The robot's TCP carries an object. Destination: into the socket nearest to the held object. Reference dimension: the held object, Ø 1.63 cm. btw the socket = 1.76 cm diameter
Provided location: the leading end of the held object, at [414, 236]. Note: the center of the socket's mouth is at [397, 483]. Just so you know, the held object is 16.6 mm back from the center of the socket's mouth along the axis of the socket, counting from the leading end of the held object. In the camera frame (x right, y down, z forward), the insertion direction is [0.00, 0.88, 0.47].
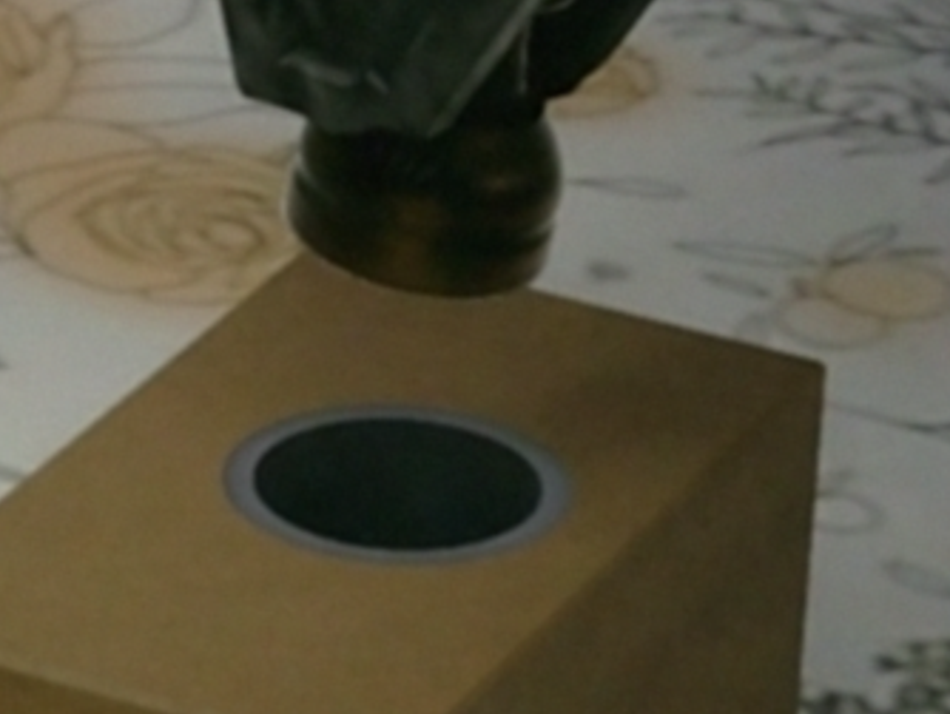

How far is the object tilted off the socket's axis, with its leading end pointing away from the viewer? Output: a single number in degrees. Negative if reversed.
1

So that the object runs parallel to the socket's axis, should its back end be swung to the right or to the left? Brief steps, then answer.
Leading end at [414, 236]
10 mm back along its center line: [450, 88]
If it were straight, that would be at [422, 83]
The difference has a component of 27.3 px to the right
At about 16.99 px/mm, that's 27.3 / 16.99 = 1.6 mm
Its back end leans asin(1.6 / 10) = 9° that way, so its leading end points to the left
Answer: Left
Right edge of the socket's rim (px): [543, 491]
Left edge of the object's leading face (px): [280, 209]
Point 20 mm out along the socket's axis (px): [414, 185]
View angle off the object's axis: 64 degrees
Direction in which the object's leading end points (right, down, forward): [-0.16, 0.85, 0.50]
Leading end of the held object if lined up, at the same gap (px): [411, 236]
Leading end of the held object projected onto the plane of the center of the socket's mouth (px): [400, 483]
